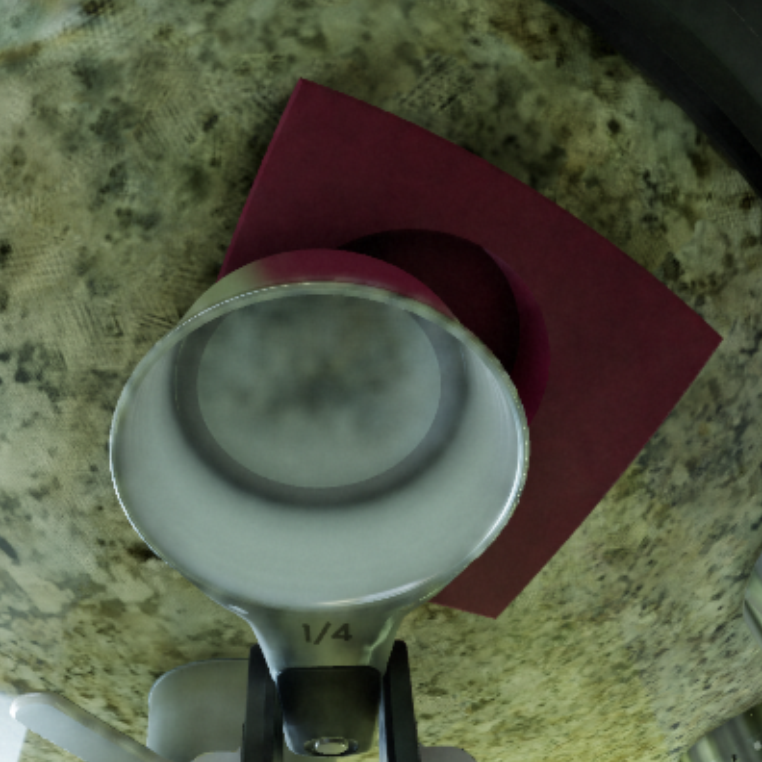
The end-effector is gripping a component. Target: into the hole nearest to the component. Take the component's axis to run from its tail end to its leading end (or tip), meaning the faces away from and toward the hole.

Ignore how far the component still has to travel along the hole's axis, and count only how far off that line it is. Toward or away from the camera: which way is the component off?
Toward the camera
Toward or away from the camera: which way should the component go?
Away from the camera
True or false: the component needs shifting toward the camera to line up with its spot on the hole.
False
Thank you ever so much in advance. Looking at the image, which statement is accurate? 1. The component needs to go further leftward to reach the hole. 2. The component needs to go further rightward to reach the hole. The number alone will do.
2
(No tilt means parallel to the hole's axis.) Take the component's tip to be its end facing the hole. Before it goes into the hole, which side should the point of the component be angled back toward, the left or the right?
It should be angled back toward the left.
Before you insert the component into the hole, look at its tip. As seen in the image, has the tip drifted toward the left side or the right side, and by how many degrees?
The right side, 2 degrees
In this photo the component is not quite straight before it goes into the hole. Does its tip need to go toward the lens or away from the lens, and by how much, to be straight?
Away from the lens, 4°
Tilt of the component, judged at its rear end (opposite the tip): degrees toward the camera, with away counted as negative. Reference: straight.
-4°
